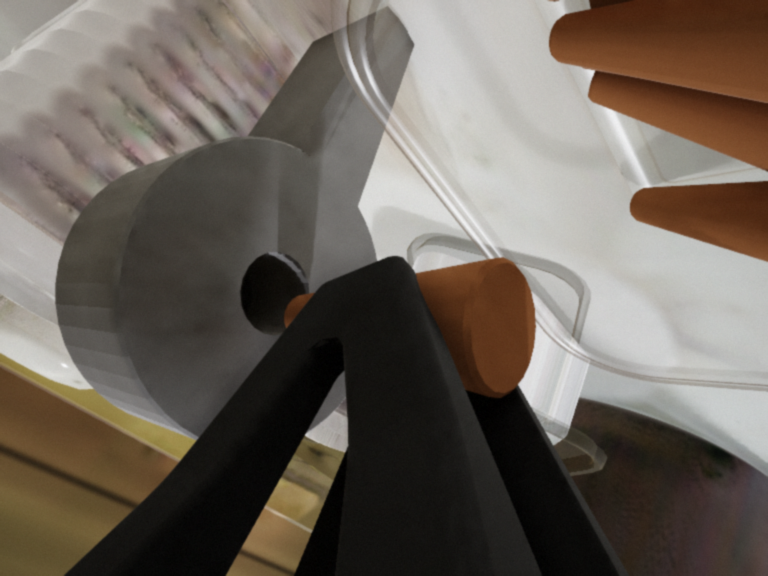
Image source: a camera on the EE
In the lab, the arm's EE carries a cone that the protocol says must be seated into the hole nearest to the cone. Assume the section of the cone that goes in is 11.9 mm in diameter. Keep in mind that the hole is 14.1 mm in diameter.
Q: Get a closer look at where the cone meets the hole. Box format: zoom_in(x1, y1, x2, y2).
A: zoom_in(160, 80, 530, 450)
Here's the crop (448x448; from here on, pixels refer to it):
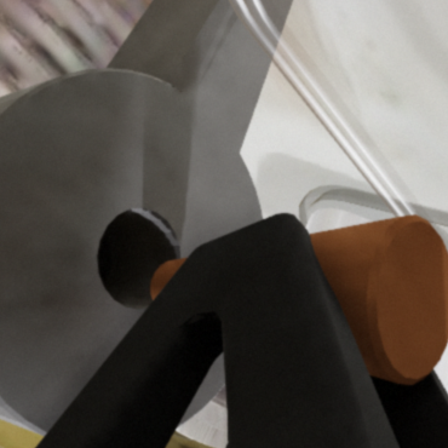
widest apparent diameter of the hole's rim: 101 px
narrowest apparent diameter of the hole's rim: 82 px
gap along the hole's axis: 2 mm
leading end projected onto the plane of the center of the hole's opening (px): (159, 286)
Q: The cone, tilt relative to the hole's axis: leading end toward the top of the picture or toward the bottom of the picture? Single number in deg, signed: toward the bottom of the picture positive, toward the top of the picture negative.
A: 0.5
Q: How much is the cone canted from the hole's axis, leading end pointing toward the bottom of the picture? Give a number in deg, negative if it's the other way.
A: 0.5
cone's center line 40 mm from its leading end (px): (419, 299)
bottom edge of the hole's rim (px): (138, 309)
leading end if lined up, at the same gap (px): (149, 258)
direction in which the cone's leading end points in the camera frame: [-0.75, 0.01, 0.67]
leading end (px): (167, 287)
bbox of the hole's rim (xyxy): [97, 208, 180, 309]
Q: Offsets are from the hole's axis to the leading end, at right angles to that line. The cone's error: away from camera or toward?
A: Away from the camera.
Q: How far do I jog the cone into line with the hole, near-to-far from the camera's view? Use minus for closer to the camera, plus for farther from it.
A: -3 mm
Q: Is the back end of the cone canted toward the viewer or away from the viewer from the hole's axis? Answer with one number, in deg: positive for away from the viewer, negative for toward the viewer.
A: 0.7
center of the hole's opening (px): (141, 258)
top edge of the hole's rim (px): (143, 208)
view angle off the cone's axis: 39.2°
